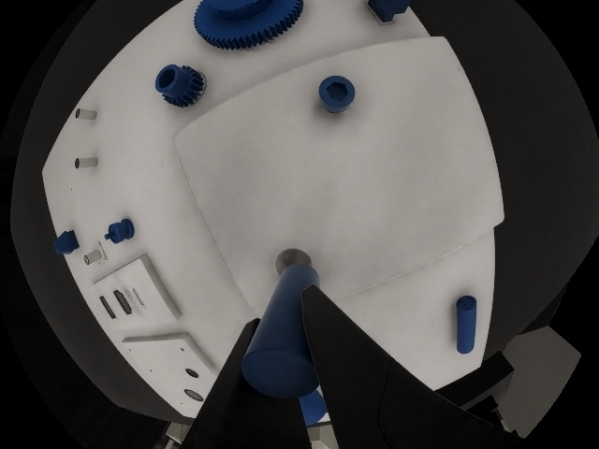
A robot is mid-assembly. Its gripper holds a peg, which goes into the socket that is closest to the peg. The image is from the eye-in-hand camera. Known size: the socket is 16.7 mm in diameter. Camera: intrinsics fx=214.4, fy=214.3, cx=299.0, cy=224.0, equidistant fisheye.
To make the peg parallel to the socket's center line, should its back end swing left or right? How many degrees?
right, 1°
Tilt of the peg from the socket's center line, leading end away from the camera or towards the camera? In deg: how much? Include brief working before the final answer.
If it were straight, the peg would be seen about 30° from end-on
It's seen about 23° from end-on
Its back end leans 30 - 23 = 7° towards the camera, so its leading end points away from the camera
Final answer: away, 7°
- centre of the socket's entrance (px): (293, 265)
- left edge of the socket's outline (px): (275, 261)
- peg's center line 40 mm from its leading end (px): (286, 347)
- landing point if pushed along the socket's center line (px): (302, 267)
